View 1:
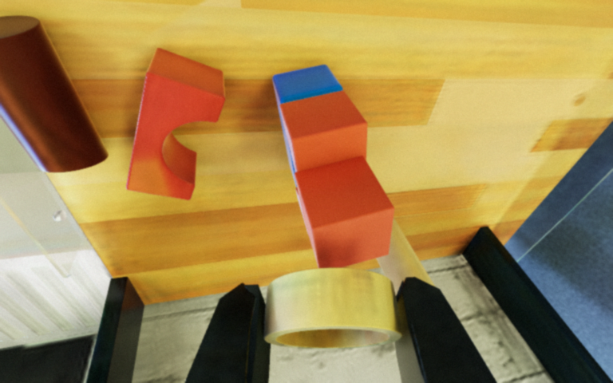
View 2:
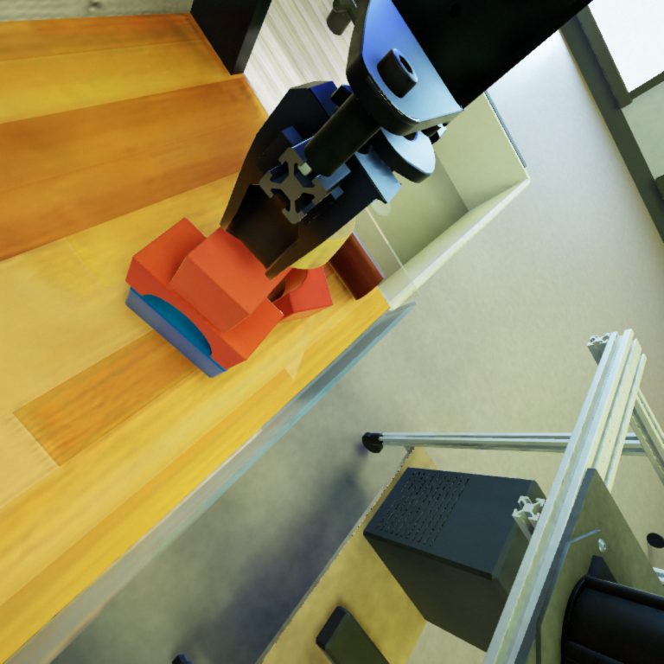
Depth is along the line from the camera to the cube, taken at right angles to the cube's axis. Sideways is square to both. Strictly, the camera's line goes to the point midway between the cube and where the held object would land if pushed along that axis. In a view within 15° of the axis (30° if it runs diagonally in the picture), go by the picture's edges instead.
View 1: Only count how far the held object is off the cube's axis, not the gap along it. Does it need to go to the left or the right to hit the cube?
right
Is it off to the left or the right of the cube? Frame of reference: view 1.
left
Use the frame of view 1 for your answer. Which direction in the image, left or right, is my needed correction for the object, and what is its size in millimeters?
Right, 13.8 mm
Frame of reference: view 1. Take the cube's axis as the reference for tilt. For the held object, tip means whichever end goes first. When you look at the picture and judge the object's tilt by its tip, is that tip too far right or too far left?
The tip is too far right.
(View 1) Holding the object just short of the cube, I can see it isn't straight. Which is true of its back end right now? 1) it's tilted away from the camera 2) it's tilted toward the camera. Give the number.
1
